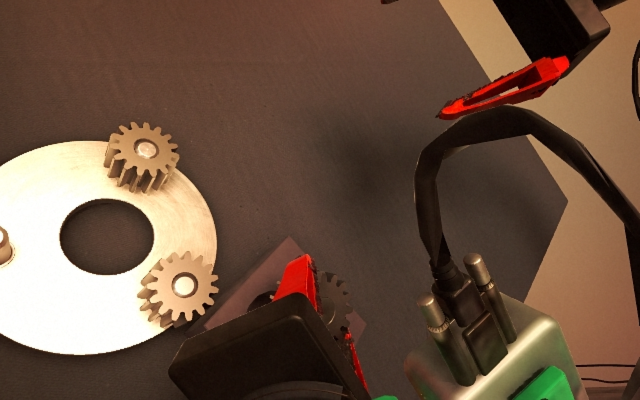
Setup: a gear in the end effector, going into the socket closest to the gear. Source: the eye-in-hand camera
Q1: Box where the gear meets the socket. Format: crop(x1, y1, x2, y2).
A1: crop(220, 210, 410, 400)
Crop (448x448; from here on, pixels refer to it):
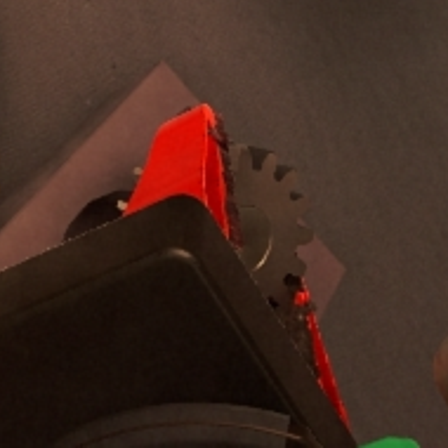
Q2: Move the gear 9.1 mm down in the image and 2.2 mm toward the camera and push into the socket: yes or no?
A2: No. Tilt the gear's tail end 21° up in the image and 7° away from the camera, pivoting on its leading end. Then make that move, and guide it straight in.
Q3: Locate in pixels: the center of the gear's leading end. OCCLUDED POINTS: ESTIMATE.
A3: (187, 218)
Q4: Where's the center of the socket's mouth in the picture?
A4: (133, 274)
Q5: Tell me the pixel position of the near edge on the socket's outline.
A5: (58, 300)
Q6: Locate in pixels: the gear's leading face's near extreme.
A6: (113, 238)
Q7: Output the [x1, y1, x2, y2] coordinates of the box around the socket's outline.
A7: [56, 190, 201, 365]
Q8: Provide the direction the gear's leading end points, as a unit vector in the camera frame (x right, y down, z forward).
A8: [-0.58, 0.05, 0.82]
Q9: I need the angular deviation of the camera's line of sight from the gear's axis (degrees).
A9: 34°
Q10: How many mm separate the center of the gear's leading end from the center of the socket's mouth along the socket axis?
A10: 29.2 mm
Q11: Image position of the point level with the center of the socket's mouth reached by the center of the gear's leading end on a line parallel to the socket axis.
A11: (131, 239)
